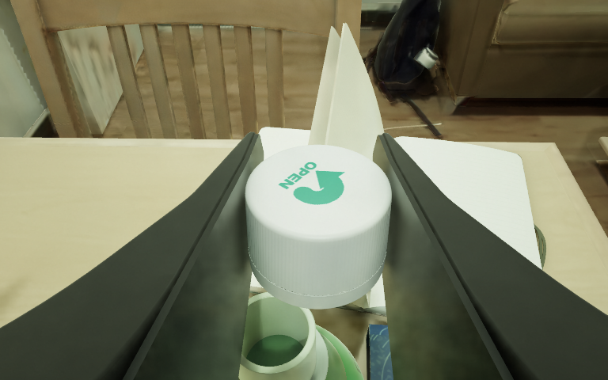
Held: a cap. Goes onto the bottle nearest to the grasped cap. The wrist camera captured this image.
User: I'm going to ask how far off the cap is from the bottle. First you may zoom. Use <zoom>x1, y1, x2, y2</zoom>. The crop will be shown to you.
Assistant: <zoom>210, 80, 510, 380</zoom>
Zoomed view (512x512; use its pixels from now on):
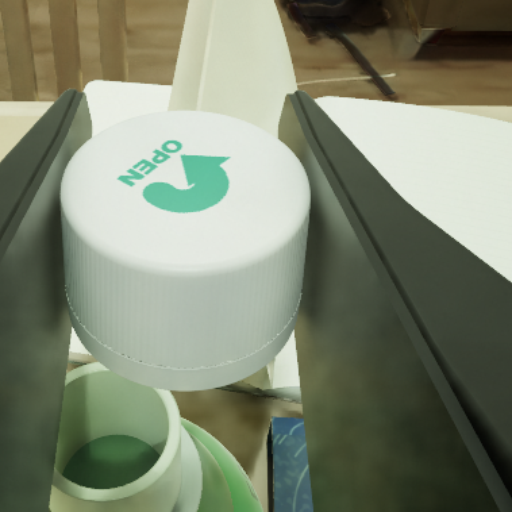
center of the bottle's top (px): (105, 425)
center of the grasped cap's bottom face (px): (182, 294)
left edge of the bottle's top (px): (29, 432)
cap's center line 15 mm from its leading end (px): (184, 213)
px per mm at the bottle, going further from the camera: 5.6
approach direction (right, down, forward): [0.02, 0.70, 0.71]
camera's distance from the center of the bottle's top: 13.3 cm
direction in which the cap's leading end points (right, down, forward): [0.01, 0.76, 0.65]
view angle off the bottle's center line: 28°
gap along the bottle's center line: 3.42 cm
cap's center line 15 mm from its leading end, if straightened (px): (182, 220)
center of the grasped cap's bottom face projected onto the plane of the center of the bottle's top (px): (182, 417)
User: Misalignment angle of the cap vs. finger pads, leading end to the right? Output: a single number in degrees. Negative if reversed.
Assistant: 0
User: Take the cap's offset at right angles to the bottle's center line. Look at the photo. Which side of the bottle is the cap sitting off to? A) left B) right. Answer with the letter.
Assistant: B
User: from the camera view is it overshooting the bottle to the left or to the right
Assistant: to the right
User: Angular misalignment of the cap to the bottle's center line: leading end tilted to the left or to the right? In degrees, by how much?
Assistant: 1° left
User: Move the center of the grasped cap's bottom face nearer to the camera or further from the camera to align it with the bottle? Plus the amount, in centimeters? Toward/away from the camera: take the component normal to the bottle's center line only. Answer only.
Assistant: 0.03 cm nearer
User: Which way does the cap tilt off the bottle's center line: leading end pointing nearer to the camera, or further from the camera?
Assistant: nearer
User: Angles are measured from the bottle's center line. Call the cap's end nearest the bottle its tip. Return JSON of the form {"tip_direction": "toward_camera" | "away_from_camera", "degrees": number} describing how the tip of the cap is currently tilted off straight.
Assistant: {"tip_direction": "toward_camera", "degrees": 5}
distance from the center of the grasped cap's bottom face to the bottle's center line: 1.29 cm
